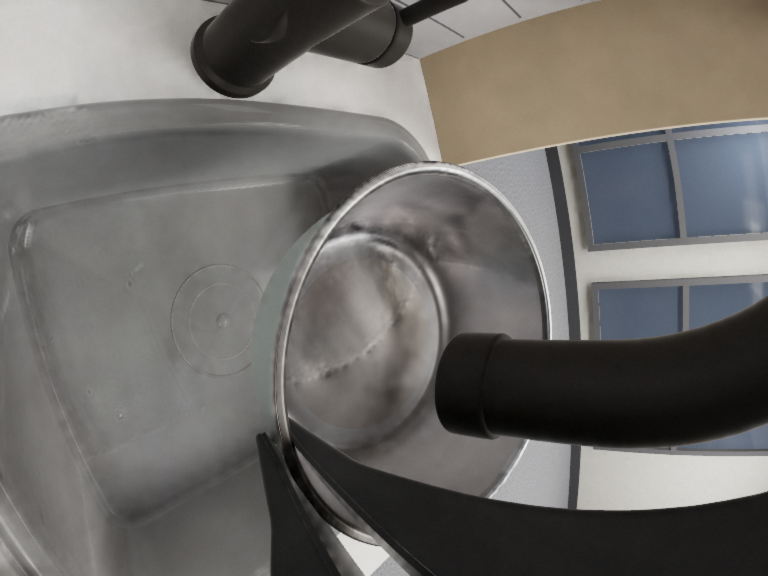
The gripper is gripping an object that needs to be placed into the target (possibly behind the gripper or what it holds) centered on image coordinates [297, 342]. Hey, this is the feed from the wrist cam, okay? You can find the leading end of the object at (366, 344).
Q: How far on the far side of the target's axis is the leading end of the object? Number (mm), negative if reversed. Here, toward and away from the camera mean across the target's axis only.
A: 24

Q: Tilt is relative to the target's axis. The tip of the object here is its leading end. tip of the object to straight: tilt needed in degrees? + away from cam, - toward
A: -10°

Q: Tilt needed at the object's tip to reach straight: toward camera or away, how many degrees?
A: Toward, 10°

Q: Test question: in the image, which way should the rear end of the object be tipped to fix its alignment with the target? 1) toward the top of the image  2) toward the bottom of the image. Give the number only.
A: 1
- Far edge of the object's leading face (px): (441, 351)
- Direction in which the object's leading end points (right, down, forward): [-0.63, 0.00, 0.77]
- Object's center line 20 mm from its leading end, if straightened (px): (407, 347)
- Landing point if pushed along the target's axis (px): (344, 343)
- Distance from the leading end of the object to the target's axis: 24 mm
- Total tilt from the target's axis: 11 degrees
